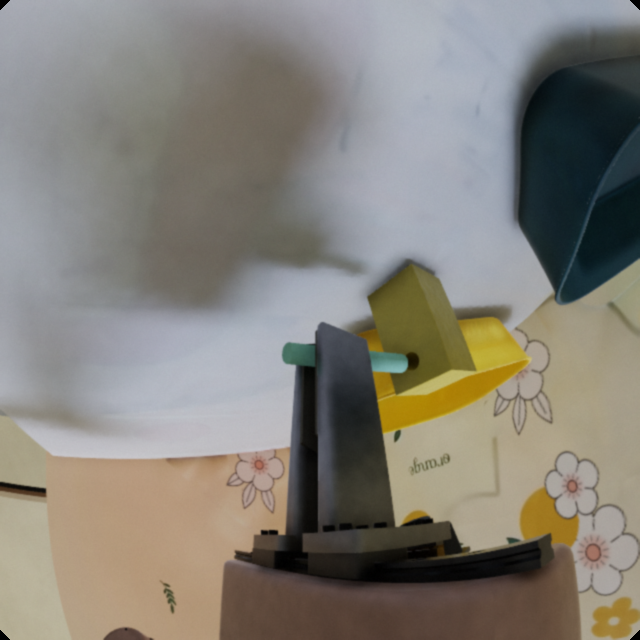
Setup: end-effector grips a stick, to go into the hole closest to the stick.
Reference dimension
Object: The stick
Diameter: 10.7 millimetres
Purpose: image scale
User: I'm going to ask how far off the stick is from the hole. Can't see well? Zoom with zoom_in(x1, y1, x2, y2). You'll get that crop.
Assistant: zoom_in(350, 310, 450, 410)
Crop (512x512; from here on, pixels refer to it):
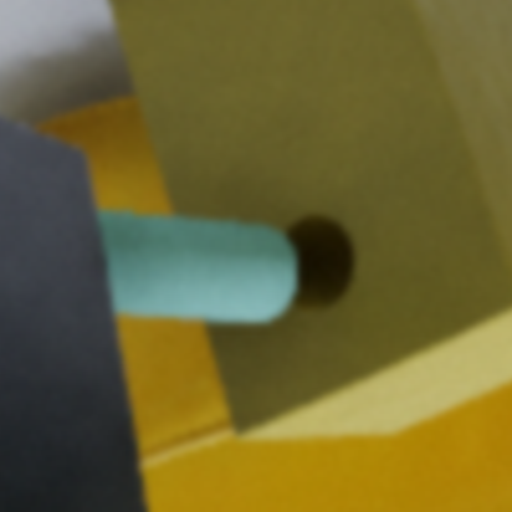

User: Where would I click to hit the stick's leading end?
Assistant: [261, 274]

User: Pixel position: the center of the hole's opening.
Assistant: [313, 263]

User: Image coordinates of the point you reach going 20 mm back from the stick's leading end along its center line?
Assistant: [136, 264]

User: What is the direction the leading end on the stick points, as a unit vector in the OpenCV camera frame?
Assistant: [0.82, 0.15, 0.56]

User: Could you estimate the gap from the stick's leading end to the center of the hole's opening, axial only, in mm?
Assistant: 13.0 mm

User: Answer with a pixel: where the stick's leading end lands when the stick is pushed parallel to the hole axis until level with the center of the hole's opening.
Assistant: [326, 280]

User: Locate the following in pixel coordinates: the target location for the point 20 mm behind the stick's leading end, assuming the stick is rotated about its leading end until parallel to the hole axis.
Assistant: [146, 262]

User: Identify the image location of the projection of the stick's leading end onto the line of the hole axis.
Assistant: [249, 255]

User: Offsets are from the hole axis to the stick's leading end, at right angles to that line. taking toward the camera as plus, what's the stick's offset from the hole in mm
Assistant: +2.0 mm

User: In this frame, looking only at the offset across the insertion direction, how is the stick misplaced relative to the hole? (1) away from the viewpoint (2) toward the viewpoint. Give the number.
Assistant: 2

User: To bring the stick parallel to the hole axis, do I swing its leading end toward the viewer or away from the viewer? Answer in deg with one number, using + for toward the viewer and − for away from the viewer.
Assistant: -4

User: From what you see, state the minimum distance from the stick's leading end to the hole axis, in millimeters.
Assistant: 2.8 mm
